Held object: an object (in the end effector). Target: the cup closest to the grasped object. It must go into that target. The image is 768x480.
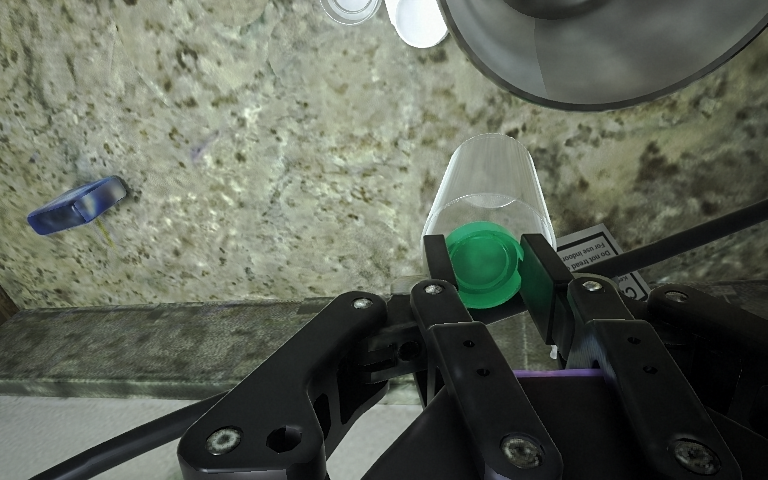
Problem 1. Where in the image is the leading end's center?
(478,259)

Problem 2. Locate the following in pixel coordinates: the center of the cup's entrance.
(486,252)

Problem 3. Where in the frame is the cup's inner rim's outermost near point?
(489,195)

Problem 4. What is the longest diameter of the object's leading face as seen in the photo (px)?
85

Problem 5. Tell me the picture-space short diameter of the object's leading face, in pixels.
74

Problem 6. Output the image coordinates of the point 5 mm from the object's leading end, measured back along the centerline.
(480,265)

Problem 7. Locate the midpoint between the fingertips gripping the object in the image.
(480,258)

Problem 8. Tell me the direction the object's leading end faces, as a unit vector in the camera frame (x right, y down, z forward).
[0.01, -0.38, 0.92]

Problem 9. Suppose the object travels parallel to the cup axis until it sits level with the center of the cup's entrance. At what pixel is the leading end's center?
(480,235)

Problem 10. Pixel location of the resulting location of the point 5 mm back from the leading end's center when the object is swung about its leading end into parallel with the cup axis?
(478,267)

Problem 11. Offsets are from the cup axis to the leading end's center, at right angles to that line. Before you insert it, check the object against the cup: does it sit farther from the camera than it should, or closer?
Closer

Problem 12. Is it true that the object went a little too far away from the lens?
No

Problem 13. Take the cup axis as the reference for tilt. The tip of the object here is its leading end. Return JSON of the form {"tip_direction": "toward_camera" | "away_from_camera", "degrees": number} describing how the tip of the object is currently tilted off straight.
{"tip_direction": "away_from_camera", "degrees": 10}

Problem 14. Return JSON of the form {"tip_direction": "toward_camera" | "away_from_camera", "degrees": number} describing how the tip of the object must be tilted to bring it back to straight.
{"tip_direction": "toward_camera", "degrees": 10}

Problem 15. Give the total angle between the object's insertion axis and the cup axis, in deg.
15
